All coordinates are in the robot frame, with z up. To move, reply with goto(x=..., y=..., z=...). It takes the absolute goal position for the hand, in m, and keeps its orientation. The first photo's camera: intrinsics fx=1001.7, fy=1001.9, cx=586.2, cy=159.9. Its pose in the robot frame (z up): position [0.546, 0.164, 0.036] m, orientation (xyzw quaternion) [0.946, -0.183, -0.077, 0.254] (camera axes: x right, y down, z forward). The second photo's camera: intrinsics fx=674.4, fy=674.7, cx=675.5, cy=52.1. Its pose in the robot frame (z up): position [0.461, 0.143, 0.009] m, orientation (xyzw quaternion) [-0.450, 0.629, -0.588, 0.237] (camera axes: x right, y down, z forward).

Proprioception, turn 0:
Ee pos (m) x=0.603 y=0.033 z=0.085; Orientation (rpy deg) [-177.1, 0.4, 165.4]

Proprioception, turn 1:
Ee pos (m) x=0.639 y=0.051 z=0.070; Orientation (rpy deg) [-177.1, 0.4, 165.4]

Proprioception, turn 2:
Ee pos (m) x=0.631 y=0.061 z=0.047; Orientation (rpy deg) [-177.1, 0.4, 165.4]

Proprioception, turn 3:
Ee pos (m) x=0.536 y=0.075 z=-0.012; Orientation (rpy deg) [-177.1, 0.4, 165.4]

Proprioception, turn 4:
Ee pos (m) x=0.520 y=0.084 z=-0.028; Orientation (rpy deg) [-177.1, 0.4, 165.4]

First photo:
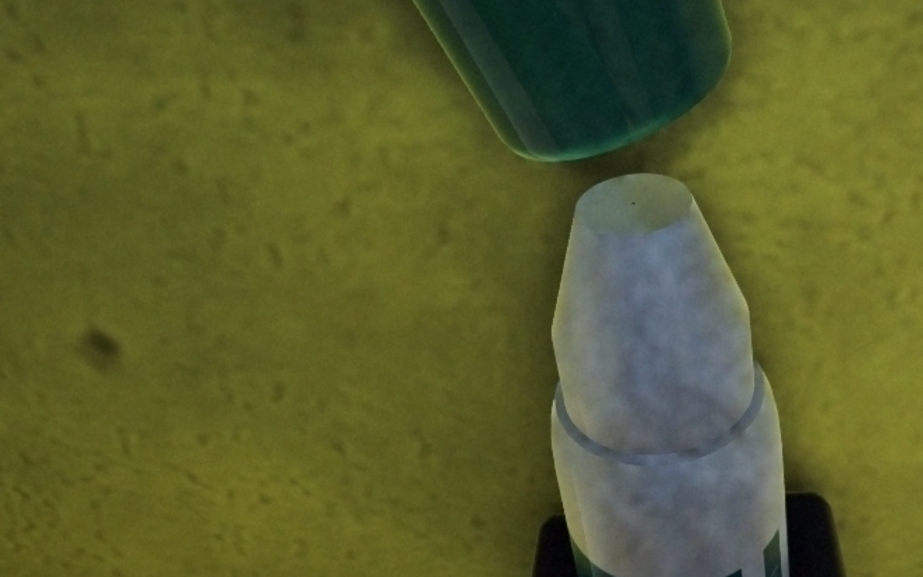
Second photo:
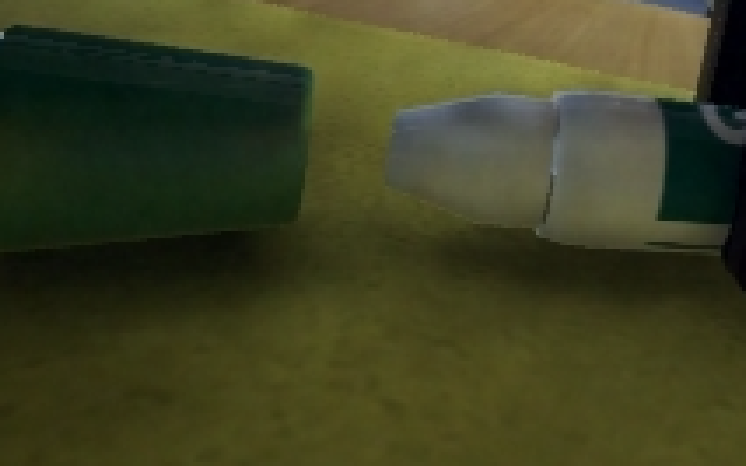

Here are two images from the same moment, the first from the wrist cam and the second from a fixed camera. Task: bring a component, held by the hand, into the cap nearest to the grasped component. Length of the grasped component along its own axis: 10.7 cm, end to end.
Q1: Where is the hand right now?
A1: x=0.520 y=0.084 z=-0.028

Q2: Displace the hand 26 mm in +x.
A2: goto(x=0.546, y=0.084, z=-0.028)

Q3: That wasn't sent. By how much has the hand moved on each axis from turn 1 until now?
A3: x=-0.119 y=0.033 z=-0.098
